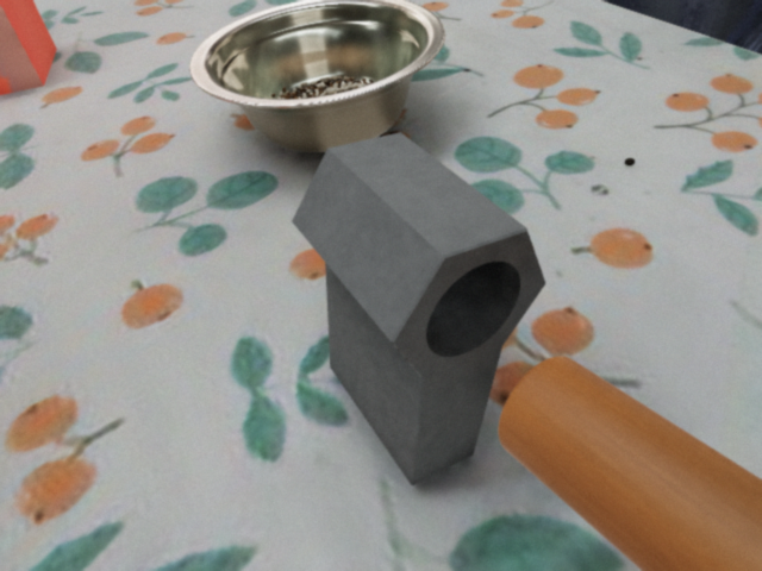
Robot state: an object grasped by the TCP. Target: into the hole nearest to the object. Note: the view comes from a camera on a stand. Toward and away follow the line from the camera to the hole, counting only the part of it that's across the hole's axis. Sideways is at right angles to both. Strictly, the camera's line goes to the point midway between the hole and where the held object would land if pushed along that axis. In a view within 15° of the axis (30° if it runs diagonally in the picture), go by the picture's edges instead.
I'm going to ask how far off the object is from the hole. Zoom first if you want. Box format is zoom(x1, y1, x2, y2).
zoom(332, 141, 762, 571)
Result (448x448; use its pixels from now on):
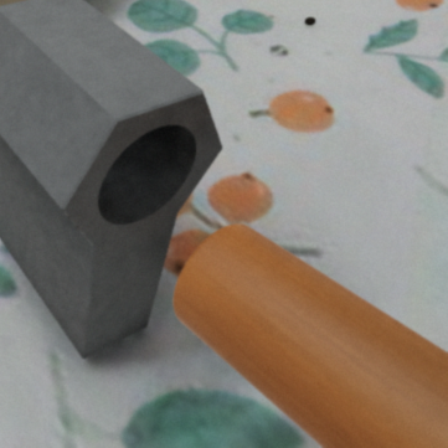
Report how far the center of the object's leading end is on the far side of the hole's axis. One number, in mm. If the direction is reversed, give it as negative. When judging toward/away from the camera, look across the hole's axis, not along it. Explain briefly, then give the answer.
Leading end at x=213, y=272, hole at x=148, y=176
Gap along the axis ≈ 22.3 mm
Pushed straight in, it lands at x=150, y=208
Its miss has a component of 24.1 px away from the camera
Scale that way ≈ 2.27 px/mm
Offset = 24.1 / 2.27 = 10.6 mm
Final answer: 10.6
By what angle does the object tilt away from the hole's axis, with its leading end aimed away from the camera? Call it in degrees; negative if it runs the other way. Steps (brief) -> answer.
If it were straight, the object would be seen about 67° from end-on
It's seen about 62° from end-on
Its rear end leans 67 - 62 = 5° towards the camera, so its leading end points away from the camera
Final answer: 5
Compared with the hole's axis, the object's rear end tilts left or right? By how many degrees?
Right, 8°
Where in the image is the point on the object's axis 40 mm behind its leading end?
x=384, y=403
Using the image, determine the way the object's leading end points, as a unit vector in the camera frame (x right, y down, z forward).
[-0.55, -0.42, 0.72]
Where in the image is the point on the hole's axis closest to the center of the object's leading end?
x=214, y=241
